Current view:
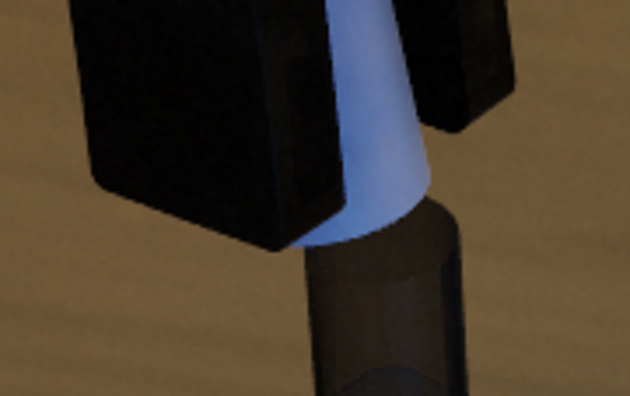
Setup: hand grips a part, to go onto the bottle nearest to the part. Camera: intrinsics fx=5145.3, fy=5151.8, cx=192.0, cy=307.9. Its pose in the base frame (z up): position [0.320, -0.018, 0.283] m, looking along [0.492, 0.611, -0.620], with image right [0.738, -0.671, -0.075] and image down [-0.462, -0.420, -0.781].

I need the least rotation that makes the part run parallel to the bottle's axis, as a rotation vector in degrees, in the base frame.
[13, -1, 0]

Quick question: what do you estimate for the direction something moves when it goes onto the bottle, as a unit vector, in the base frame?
[0.00, 0.00, -1.00]

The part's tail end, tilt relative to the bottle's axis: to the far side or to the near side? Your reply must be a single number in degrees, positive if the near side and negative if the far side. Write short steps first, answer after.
Lower end at [330, 196]
10 mm back along its center line: [306, 91]
If it were straight, that would be at [322, 100]
The difference has a component of 12.5 px to the far side
At about 7.15 px/mm, that's 12.5 / 7.15 = 1.7 mm
Its tail end leans asin(1.7 / 10) = 10° that way, so its lower end points to the near side
=> -10

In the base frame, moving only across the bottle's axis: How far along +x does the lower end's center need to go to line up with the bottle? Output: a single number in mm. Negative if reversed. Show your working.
Move right ≈ 4.0 mm, along [0.75, -0.66, 0.00]
Move to the far side ≈ 0.2 mm, along [0.66, 0.75, 0.00]
x: 4.0 × 0.75 + 0.2 × 0.66 = 3.1 mm
=> 3.1

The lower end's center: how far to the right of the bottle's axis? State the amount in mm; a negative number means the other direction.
-4.0

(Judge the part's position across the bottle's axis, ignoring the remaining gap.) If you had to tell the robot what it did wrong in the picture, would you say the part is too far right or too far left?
I'd say it's too far left.

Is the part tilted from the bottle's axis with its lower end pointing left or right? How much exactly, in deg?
Right, 8°

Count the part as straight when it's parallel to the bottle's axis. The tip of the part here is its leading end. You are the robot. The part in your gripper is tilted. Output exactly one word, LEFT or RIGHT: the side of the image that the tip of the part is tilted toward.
RIGHT

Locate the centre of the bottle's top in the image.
[381, 235]

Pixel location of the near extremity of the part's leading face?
[330, 244]

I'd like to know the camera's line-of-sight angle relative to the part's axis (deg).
63°

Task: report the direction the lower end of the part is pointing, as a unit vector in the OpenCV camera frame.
[0.21, 0.86, 0.46]

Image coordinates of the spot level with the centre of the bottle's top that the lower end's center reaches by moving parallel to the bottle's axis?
[333, 240]
